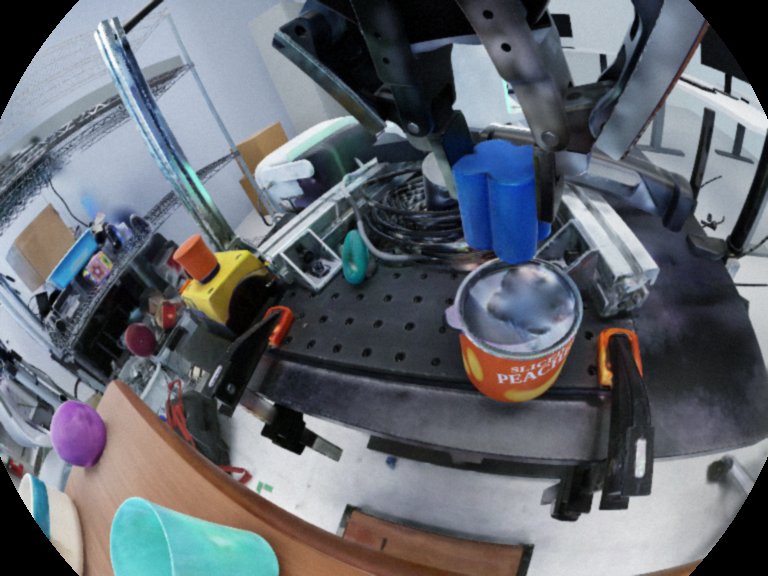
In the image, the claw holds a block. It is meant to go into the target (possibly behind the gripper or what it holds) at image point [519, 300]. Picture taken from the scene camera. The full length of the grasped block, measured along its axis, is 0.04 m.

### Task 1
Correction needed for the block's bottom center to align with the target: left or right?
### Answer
Right
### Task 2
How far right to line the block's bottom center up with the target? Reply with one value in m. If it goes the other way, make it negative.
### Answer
0.007
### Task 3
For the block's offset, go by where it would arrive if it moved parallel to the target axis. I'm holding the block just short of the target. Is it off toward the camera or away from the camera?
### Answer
It's off away from the camera.
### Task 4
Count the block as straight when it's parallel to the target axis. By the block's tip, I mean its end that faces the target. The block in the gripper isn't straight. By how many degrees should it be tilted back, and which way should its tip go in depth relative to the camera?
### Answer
2°, tip toward the camera
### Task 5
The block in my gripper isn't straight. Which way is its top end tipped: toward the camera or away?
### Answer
Toward the camera.
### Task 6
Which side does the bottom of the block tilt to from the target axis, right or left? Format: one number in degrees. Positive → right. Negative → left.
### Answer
1
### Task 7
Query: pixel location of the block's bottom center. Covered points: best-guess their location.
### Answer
(508, 232)
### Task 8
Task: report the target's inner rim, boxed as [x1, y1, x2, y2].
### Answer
[461, 259, 575, 352]
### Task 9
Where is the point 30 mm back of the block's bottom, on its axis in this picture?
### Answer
(505, 178)
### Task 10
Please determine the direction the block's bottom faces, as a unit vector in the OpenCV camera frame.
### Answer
[0.31, 0.64, 0.70]
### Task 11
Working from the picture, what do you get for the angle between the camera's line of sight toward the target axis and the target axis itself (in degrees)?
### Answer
39 deg
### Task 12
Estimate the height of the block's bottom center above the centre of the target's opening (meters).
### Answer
0.023 m
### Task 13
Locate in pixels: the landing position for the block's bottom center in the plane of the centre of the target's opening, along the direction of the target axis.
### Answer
(508, 266)
